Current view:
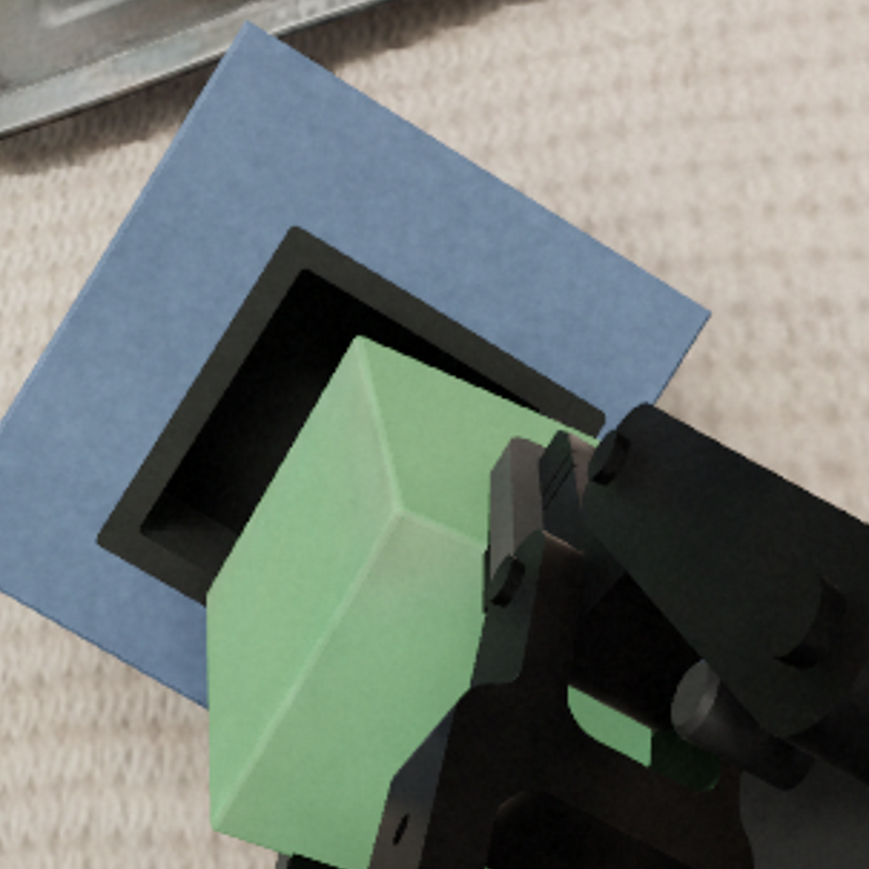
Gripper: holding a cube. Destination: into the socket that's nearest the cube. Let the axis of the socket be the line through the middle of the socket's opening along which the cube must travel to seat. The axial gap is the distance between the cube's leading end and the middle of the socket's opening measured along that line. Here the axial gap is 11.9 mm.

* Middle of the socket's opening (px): (353, 478)
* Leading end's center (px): (421, 525)
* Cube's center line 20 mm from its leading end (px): (440, 601)
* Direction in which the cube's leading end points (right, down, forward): [-0.12, -0.36, 0.93]
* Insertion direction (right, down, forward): [-0.06, -0.07, 1.00]
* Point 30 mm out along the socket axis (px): (361, 528)
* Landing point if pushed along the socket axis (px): (415, 506)
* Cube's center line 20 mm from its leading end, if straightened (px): (433, 563)
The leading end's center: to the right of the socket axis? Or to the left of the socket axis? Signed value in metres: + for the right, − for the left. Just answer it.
+0.0101
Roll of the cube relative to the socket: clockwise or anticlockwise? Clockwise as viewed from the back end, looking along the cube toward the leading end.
Anticlockwise
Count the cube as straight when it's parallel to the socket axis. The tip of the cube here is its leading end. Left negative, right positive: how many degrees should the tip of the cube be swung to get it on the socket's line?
3°
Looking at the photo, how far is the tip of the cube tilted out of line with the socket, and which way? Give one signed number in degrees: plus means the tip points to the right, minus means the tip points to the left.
-3°
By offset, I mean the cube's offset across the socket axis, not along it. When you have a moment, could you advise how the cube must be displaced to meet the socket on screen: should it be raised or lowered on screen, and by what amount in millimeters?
Raised, 4.8 mm
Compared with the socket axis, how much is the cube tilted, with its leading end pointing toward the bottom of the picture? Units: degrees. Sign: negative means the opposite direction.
-17
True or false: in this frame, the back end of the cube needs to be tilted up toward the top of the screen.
True
